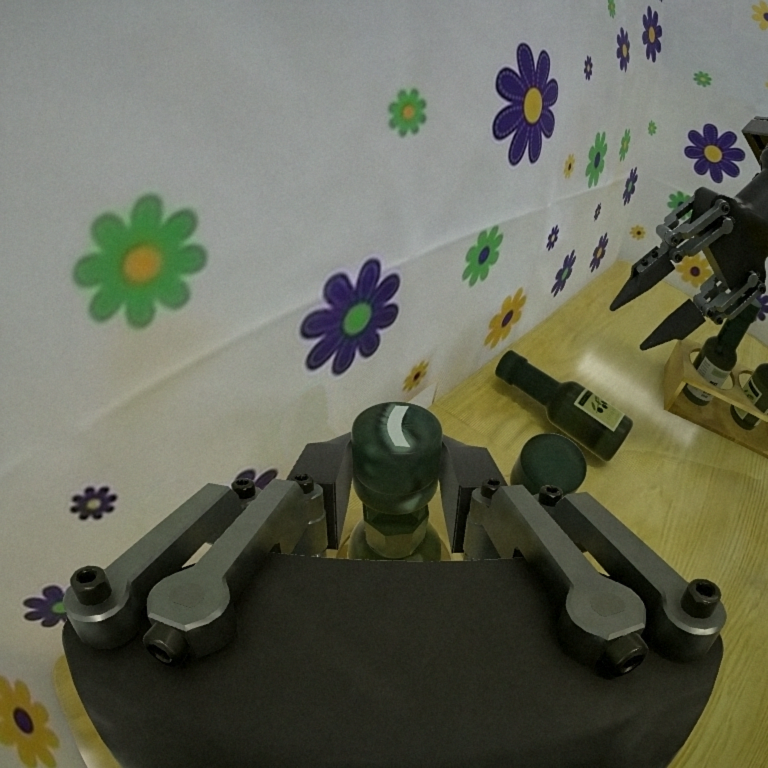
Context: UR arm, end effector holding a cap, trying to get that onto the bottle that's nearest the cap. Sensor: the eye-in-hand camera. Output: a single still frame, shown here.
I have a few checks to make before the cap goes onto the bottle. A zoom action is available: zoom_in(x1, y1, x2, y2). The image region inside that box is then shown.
zoom_in(290, 400, 490, 600)
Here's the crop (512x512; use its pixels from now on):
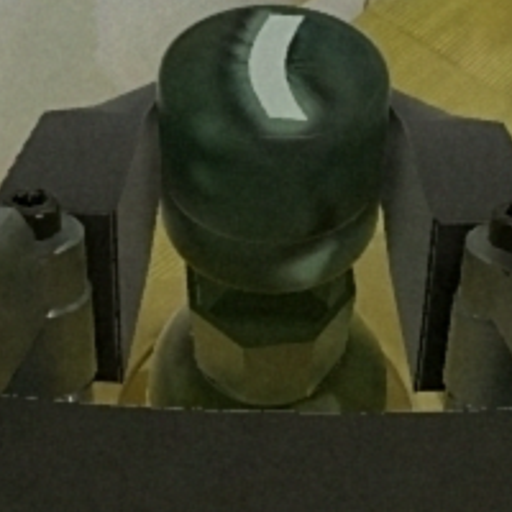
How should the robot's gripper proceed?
Swing the cap's back end 15° toward the camera, pivoting on its leading end. Move the cap 6 mm toward the camera. Then guide it straight on.
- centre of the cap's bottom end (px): [269, 217]
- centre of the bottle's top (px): [268, 269]
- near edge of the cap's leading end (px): [268, 298]
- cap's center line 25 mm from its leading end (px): [273, 85]
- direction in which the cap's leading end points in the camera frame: [-0.01, 0.86, 0.51]
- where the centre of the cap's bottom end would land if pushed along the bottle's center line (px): [269, 232]
